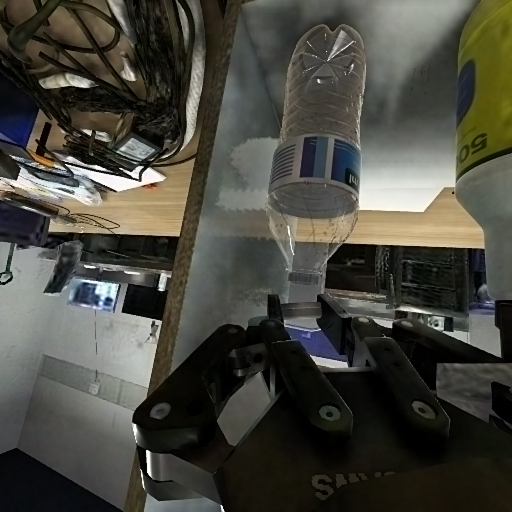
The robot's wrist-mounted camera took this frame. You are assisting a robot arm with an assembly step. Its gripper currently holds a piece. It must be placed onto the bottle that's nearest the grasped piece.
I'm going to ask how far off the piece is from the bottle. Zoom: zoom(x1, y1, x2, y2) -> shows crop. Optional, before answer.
zoom(260, 250, 360, 350)
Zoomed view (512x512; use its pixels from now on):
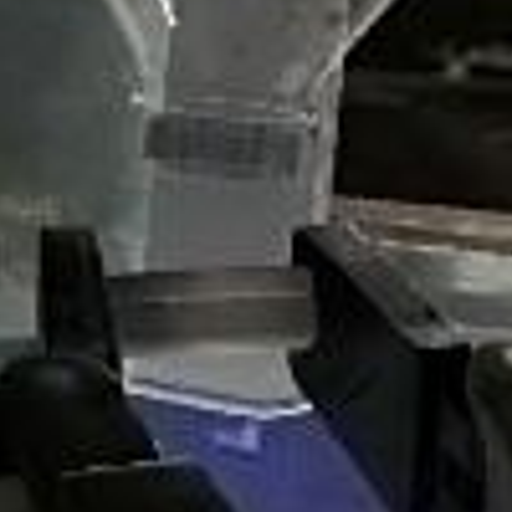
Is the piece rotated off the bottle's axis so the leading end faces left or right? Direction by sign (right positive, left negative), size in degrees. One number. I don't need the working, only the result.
-11
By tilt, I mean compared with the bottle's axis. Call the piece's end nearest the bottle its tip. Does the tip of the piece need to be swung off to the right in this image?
Yes.
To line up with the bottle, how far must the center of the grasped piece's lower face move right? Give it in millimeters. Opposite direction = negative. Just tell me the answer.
0
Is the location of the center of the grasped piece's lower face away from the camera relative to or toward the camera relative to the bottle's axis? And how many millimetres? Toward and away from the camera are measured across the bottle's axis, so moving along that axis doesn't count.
Unclear from this view: probably between 31 mm toward and 3 mm toward. I'd look again from closer, or from another side.
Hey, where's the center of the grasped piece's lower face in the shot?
x=202, y=273
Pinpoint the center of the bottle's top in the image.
x=216, y=170
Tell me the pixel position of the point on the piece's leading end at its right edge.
x=311, y=267
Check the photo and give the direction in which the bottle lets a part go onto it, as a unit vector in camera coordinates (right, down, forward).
[0.14, -0.97, 0.18]
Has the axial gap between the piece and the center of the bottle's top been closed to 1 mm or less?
No
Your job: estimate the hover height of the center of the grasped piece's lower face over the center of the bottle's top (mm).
14
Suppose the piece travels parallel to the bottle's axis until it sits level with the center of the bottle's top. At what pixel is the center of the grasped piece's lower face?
x=214, y=160
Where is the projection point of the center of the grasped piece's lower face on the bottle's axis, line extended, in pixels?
x=205, y=276
